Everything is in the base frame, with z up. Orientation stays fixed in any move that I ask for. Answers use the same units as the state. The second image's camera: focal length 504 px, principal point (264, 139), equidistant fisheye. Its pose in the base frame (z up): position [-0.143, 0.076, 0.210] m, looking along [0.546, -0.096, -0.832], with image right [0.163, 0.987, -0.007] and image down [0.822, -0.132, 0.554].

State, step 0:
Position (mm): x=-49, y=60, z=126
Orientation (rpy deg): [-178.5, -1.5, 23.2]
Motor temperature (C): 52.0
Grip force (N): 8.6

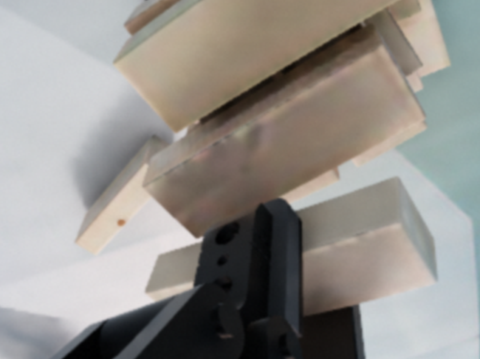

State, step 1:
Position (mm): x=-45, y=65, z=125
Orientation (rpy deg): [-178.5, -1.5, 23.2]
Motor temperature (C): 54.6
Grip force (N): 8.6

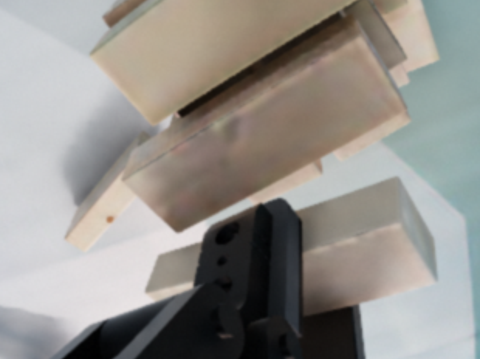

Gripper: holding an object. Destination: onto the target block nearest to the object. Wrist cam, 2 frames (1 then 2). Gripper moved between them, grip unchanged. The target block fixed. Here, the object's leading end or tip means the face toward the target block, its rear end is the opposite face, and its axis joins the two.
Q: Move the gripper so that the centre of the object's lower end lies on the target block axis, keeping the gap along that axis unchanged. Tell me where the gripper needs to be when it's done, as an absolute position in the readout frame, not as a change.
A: x=-72, y=61, z=125
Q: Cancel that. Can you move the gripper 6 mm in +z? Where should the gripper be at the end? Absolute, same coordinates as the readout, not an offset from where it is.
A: x=-45, y=65, z=131
